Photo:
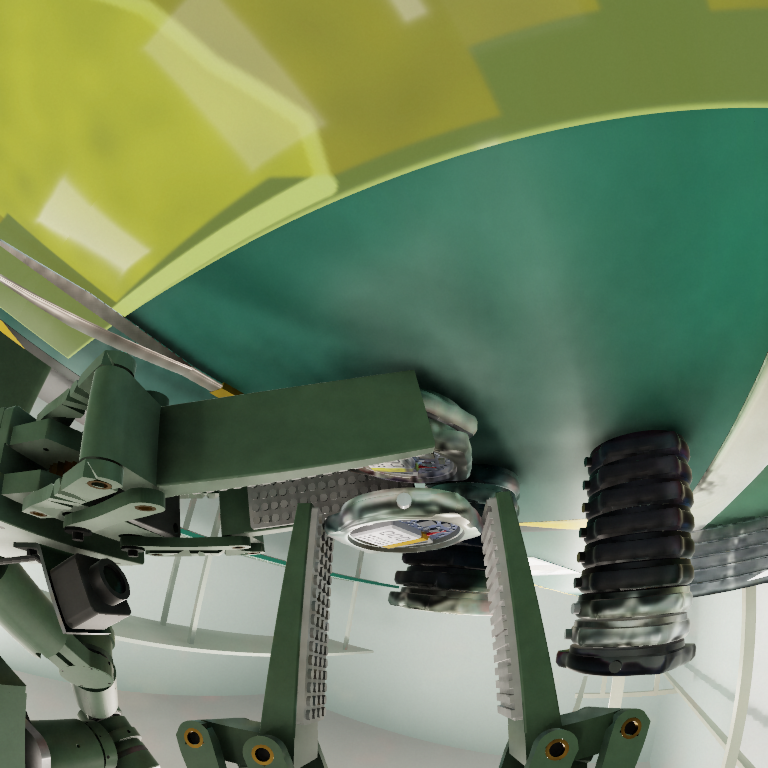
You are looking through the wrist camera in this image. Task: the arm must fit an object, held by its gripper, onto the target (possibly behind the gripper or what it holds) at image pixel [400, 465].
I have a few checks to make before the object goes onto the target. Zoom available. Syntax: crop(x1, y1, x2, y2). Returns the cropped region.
crop(250, 310, 550, 610)
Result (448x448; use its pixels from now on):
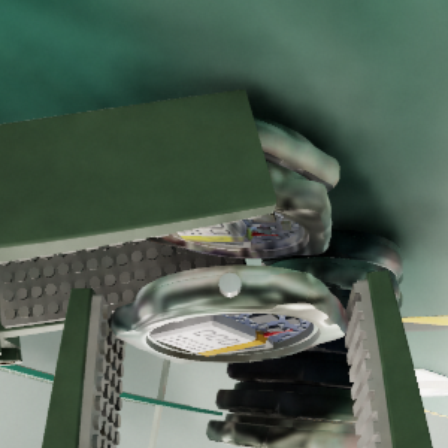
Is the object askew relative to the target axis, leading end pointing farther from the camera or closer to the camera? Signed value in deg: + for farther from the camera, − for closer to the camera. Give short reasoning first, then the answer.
If it were straight, the object would be seen about 78° from end-on
It's seen about 70° from end-on
Its back end leans 78 - 70 = 8° closer to the camera, so its leading end points farther from the camera
=> 8
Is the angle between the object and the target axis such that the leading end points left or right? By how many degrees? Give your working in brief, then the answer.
Leading end at [231, 300]
10 mm back along its center line: [233, 343]
If it were straight, that would be at [225, 344]
The difference has a component of 7.4 px right
At about 4.62 px/mm, that's 7.4 / 4.62 = 1.6 mm
Its back end leans asin(1.6 / 10) = 9° that way, so its leading end points left
=> left, 9 degrees
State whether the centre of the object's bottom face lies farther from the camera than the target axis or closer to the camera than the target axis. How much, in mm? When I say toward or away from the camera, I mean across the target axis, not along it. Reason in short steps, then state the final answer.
Leading end at [231, 300], target at [225, 232]
Gap along the axis ≈ 14.4 mm
Pushed straight on, it lands at [240, 240]
Its miss has a component of 5.7 px farther from the camera
Scale that way ≈ 1.37 px/mm
Offset = 5.7 / 1.37 = 4.2 mm
=> farther, 4.2 mm
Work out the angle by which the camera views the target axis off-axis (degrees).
71 degrees
